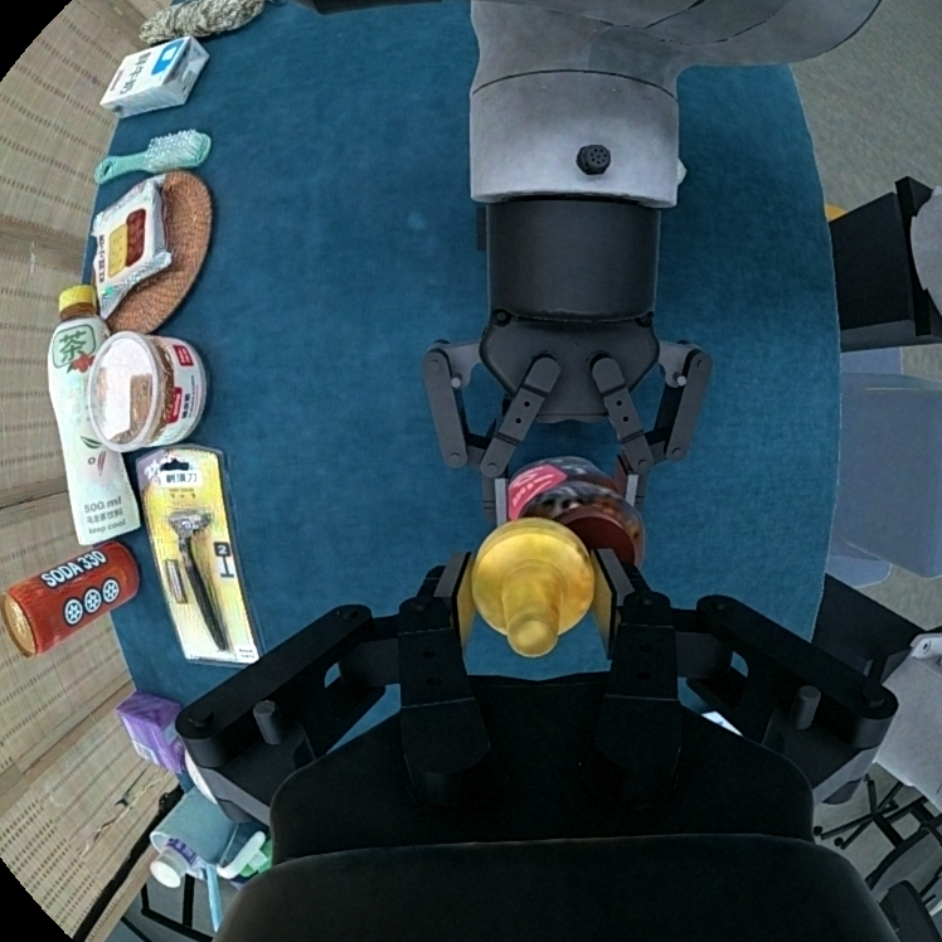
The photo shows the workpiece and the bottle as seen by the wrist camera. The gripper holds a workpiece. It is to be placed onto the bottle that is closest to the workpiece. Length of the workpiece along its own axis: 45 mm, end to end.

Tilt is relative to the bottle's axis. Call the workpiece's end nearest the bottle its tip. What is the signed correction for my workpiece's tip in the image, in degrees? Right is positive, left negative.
-3.1°

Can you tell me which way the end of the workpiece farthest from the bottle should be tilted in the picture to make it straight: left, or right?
Right

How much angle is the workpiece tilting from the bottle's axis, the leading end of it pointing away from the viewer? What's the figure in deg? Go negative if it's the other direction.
+1.4

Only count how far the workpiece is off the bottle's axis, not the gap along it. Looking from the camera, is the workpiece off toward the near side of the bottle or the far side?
Near side

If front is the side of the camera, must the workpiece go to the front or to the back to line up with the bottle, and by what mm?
To the back, 9 mm.
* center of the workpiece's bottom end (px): (532,572)
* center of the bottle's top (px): (590,561)
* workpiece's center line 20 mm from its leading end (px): (533,595)
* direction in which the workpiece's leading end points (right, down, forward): [0.00, -0.14, 0.99]
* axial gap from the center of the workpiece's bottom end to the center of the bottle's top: 12 mm
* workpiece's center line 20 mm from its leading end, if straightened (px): (536,595)
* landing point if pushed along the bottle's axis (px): (530,560)
